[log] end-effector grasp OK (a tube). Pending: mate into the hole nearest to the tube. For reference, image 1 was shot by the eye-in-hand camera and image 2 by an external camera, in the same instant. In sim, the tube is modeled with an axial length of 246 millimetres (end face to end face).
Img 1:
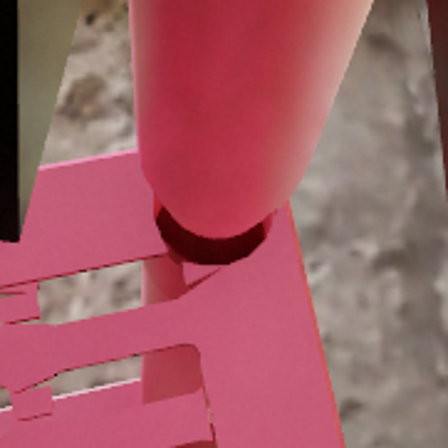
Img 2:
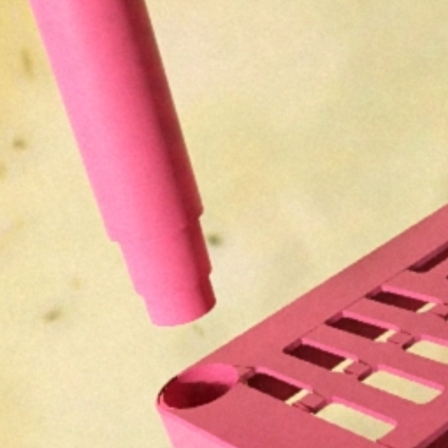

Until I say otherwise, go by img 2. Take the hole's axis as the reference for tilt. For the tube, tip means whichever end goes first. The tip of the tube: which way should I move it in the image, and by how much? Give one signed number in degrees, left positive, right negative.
-3.1°
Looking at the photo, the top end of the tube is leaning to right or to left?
right
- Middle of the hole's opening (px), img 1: (214, 205)
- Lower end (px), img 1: (218, 182)
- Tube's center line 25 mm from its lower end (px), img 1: (225, 139)
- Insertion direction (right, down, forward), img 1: [-0.14, 0.43, 0.89]
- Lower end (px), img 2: (182, 309)
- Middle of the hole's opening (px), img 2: (200, 386)
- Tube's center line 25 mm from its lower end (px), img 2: (154, 219)
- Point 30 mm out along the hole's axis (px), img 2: (163, 288)
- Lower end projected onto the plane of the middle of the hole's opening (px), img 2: (210, 382)
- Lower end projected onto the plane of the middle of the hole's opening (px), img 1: (211, 220)
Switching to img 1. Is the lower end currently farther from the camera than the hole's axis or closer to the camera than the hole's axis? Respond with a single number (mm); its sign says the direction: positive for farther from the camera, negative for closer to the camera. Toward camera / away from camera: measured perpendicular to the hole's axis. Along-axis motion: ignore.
-2.8
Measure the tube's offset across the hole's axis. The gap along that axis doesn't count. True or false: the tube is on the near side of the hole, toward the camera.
True
